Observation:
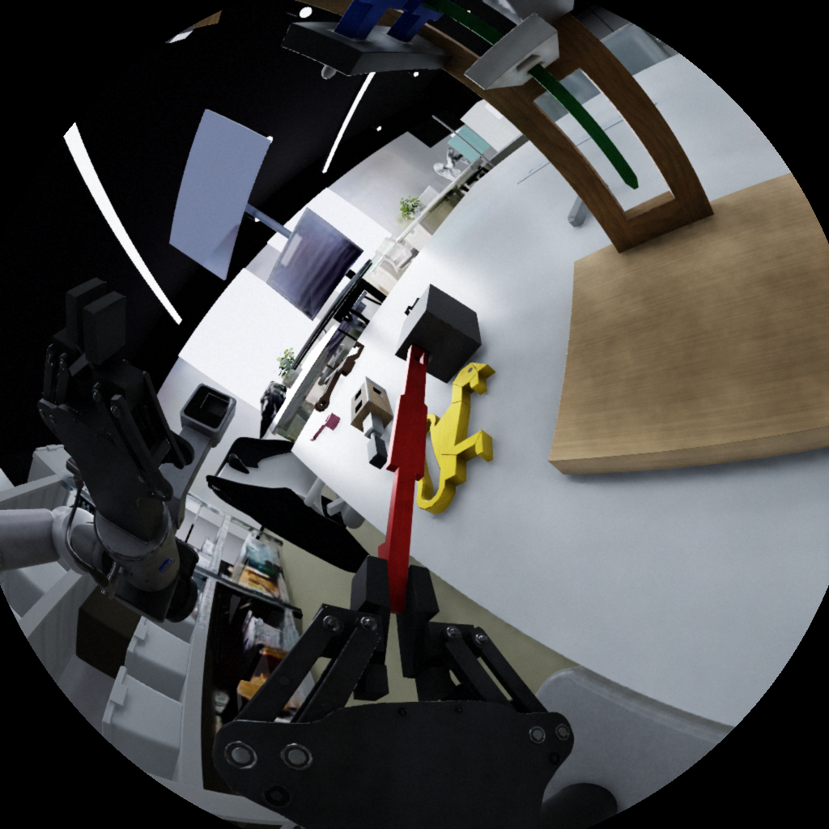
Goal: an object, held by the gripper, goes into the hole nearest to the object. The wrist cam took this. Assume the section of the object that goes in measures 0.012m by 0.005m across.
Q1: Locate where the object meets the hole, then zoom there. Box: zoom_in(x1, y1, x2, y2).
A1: zoom_in(360, 290, 460, 390)
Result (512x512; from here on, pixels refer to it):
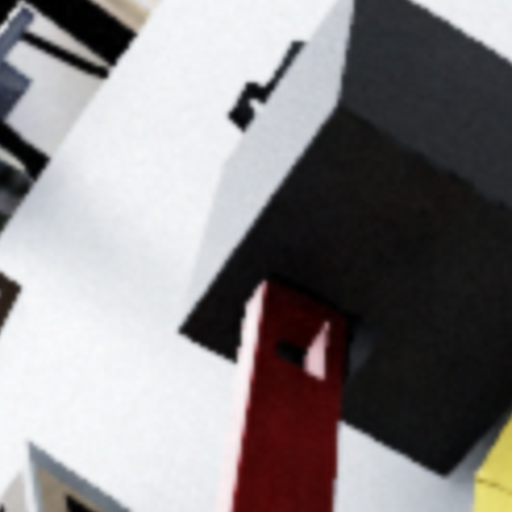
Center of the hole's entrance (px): (309, 329)
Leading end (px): (298, 298)
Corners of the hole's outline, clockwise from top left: (273, 269), (387, 333), (344, 386), (233, 325)
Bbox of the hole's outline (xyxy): [233, 269, 387, 386]
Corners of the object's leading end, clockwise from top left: (269, 273), (338, 306), (326, 324), (258, 291)
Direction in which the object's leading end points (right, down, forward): [0.06, -0.67, 0.74]
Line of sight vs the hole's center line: 33°
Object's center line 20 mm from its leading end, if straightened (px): (283, 385)
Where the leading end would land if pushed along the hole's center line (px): (299, 290)

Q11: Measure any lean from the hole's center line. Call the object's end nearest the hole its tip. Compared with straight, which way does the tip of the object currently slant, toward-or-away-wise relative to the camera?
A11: Away from the camera

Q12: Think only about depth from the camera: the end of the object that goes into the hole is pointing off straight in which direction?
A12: Away from the camera

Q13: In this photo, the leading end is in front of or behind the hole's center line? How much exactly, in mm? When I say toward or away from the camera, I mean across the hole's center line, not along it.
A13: 6 mm in front

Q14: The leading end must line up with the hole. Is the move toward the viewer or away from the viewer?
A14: Away

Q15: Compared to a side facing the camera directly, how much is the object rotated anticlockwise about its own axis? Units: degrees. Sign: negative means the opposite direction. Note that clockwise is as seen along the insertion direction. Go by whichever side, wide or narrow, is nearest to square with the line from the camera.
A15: -23
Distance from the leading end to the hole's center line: 6 mm
